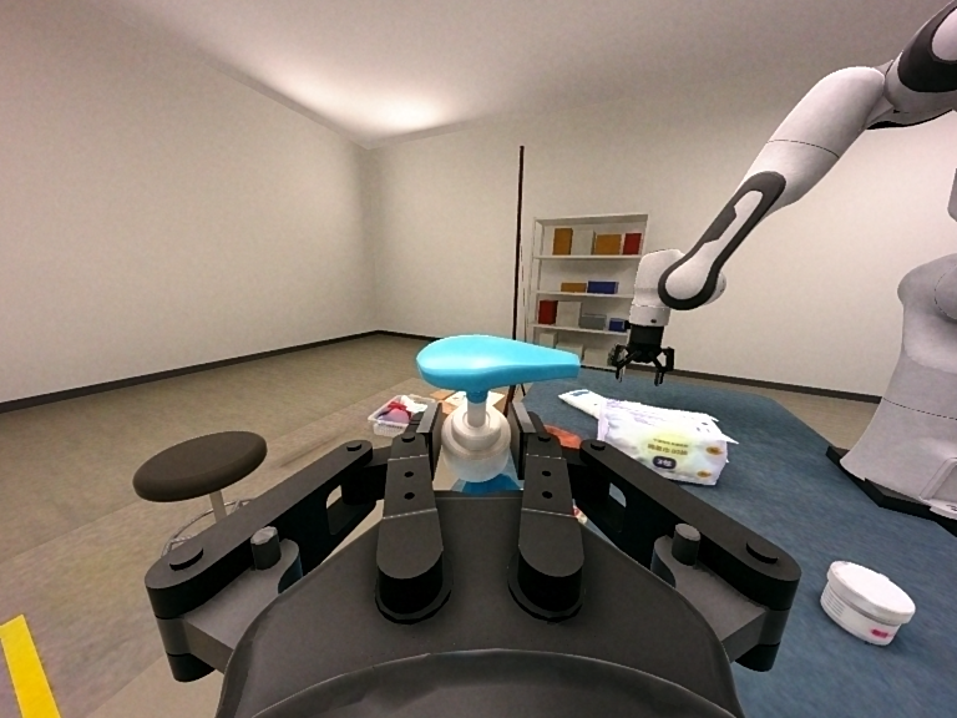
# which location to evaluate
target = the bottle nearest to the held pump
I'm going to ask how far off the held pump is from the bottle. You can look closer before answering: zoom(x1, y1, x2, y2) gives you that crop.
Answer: zoom(370, 310, 640, 580)
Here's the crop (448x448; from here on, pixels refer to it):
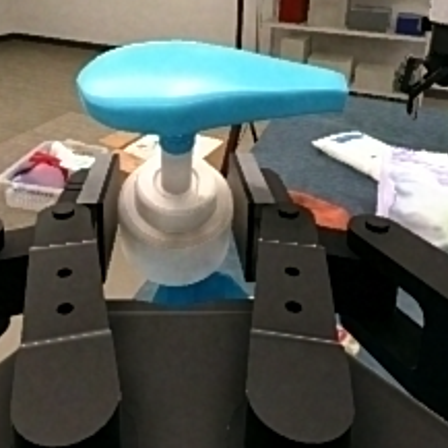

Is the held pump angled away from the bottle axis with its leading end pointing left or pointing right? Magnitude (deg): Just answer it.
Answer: 0.3° left

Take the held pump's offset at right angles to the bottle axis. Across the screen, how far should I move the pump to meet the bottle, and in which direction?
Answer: 9 mm to the right

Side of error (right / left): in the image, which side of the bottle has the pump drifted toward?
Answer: Left

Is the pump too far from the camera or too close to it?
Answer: Too far from the camera, by 13 mm.

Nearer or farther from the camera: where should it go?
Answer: nearer

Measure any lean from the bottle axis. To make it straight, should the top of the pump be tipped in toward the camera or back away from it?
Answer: It should be tipped 24.0 degrees back away from the camera.

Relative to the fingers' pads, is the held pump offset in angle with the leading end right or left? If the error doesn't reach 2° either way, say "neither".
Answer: neither
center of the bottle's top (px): (201, 298)
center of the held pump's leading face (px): (175, 233)
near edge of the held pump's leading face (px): (171, 285)
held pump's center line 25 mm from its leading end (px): (176, 184)
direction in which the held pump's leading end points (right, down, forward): [-0.02, 0.77, 0.64]
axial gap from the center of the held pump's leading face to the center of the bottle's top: 13 mm
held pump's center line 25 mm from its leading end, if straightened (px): (177, 162)
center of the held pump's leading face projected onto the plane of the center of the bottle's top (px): (174, 268)
